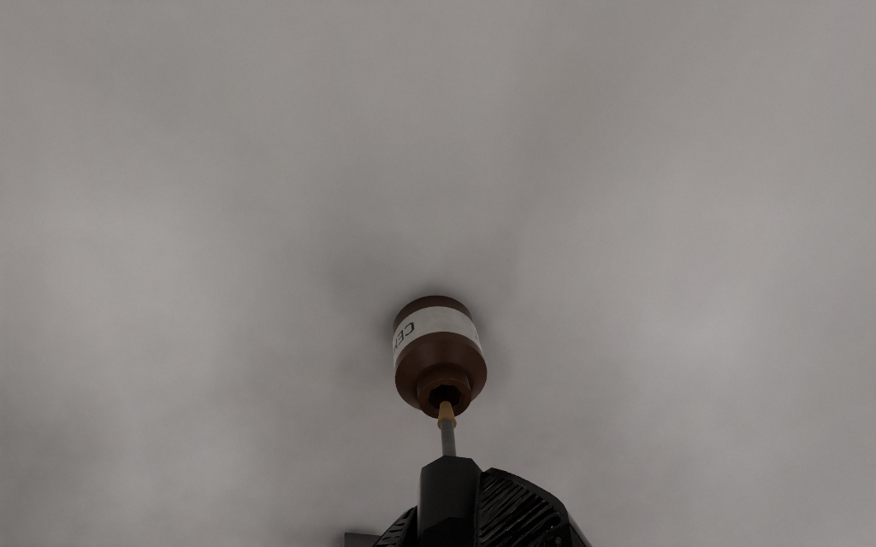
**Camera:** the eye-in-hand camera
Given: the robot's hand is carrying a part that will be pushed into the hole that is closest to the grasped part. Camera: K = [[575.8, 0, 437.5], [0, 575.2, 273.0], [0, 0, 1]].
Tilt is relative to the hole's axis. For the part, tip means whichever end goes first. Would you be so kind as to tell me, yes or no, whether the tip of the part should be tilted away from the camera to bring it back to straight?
No
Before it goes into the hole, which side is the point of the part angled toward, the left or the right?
It's angled toward the right.
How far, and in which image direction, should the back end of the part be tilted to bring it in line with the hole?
3.0° to the right
